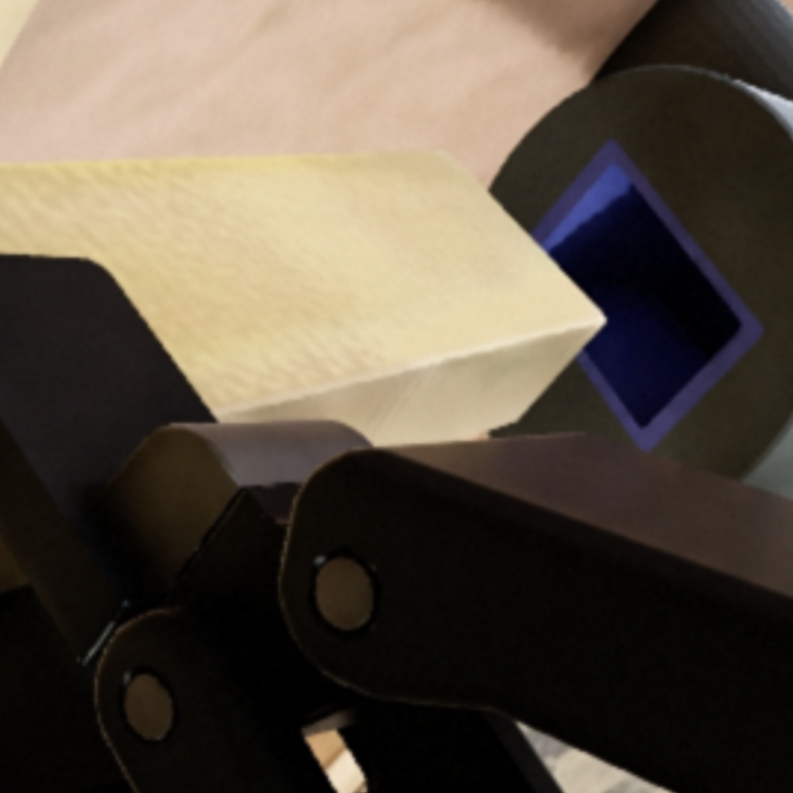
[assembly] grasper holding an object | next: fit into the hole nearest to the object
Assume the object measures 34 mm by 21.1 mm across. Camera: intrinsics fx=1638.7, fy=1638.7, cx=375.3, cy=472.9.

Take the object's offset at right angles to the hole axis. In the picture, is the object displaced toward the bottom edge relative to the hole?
Yes

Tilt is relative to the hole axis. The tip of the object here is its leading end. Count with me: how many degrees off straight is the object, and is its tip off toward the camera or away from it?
14 degrees, away from the camera.

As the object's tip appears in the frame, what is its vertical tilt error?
Tip tilted up

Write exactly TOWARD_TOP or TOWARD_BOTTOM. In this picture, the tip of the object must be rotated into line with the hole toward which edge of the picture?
TOWARD_BOTTOM

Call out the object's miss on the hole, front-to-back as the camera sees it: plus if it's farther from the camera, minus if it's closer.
+3.9 mm

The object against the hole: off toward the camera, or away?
away
